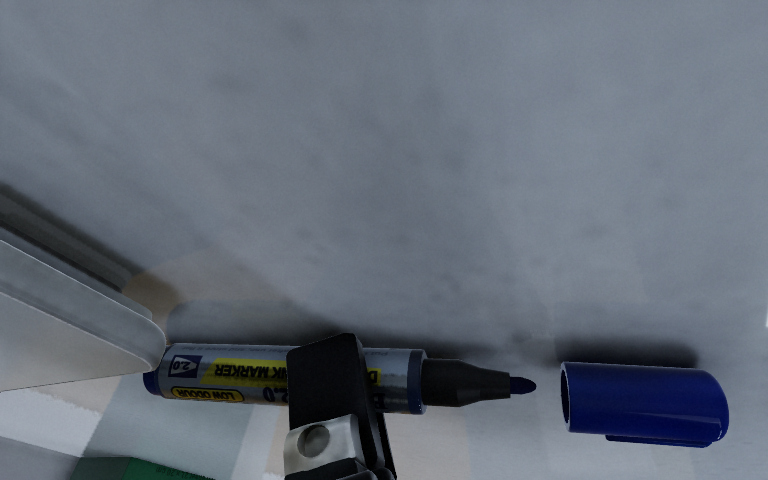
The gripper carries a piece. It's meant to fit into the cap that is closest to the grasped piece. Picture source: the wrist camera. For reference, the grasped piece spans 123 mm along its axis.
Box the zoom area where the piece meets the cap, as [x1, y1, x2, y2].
[470, 270, 670, 470]
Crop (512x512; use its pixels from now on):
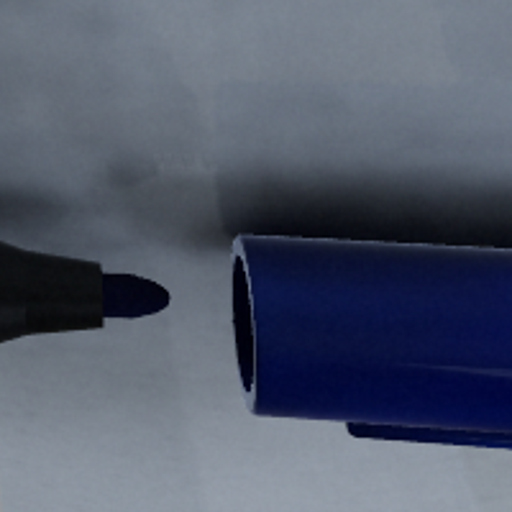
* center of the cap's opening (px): (242, 322)
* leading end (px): (170, 297)
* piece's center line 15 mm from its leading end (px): (26, 291)
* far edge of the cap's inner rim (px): (234, 321)
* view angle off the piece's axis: 86°
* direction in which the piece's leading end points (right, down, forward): [0.97, -0.04, -0.25]
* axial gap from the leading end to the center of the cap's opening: 7.0 mm
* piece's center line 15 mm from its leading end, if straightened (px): (26, 289)
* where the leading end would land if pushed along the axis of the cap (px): (241, 301)

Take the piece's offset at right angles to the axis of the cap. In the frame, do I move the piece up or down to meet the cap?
down
